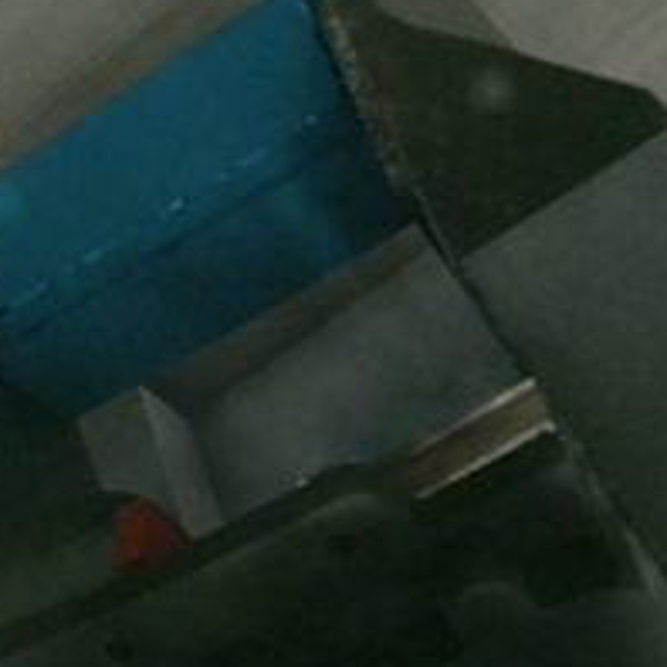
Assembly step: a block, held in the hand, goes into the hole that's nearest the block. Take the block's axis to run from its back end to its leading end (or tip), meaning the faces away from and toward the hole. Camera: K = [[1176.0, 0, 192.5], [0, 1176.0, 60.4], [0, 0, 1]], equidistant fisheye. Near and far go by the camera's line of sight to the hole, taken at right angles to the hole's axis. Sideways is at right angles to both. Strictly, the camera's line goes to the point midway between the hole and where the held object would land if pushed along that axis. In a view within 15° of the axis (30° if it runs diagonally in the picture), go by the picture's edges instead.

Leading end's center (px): [225, 240]
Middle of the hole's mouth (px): [338, 343]
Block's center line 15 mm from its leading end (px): [170, 186]
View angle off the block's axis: 46°
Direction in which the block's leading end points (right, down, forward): [0.54, 0.60, 0.60]
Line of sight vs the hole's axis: 42°
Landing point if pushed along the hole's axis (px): [292, 302]
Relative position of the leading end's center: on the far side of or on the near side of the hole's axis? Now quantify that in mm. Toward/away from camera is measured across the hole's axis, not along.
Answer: Far side, 13.2 mm
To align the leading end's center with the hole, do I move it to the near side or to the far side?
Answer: Near side
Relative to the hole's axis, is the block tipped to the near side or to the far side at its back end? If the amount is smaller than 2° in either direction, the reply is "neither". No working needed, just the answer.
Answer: Near side
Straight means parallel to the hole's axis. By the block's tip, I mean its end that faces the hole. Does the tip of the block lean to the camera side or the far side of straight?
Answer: It leans to the far side, by 4°.
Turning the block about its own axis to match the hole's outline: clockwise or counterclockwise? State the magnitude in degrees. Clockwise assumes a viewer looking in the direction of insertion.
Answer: Counterclockwise, 6°
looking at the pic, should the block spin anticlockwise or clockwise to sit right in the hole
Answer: anticlockwise
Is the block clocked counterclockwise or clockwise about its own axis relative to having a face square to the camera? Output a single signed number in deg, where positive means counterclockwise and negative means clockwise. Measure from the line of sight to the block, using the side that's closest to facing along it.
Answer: -21
